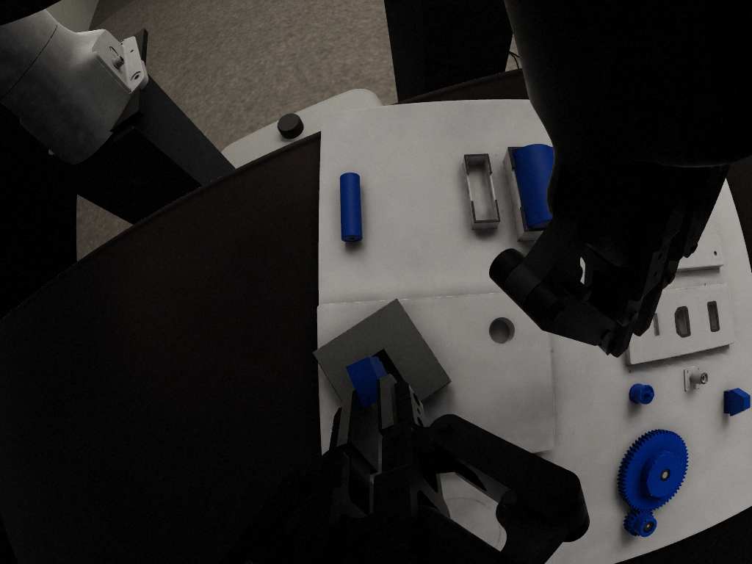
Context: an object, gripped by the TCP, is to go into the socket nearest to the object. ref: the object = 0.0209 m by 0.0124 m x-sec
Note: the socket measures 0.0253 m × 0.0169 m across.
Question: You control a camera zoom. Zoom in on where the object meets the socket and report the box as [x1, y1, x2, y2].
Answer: [340, 320, 440, 420]
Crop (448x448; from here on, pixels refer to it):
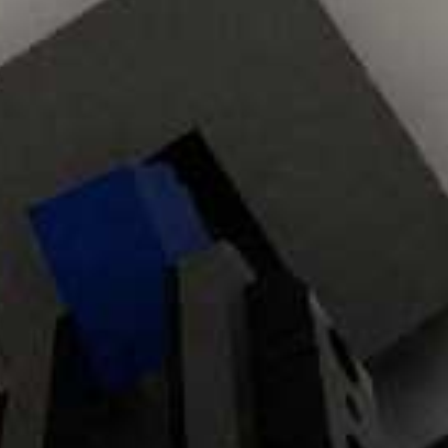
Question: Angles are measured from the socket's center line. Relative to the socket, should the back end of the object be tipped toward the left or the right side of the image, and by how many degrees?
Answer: Toward the right side, 9 degrees
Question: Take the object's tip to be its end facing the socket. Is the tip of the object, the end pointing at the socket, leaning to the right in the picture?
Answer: Yes
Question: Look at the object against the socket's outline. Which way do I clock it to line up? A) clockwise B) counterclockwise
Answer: B
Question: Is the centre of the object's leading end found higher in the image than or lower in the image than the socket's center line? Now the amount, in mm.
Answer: 1.6 mm lower
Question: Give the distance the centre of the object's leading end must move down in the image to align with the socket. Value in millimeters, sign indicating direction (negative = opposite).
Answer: -1.6
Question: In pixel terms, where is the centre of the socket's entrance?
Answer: (193, 246)
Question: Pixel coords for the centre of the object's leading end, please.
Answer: (183, 263)
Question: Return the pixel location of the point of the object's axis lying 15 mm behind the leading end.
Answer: (145, 272)
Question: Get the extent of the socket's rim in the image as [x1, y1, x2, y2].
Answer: [84, 127, 303, 365]
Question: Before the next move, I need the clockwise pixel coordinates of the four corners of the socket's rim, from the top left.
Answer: (84, 197), (195, 127), (303, 295), (190, 365)
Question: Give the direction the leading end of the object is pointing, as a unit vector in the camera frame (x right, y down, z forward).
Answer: [0.29, 0.19, 0.94]
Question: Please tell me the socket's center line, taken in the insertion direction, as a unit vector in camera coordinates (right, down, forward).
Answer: [0.13, 0.22, 0.97]
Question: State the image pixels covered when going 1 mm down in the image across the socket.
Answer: 7.8
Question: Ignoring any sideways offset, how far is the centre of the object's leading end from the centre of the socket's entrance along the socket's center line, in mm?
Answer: Can't tell exactly from nearly end-on: probably 5 to 27 mm. A side view would help.
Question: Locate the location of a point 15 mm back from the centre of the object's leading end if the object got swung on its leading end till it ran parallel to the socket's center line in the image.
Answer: (167, 269)
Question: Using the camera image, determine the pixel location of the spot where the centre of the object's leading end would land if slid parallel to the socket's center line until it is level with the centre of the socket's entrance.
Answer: (195, 258)
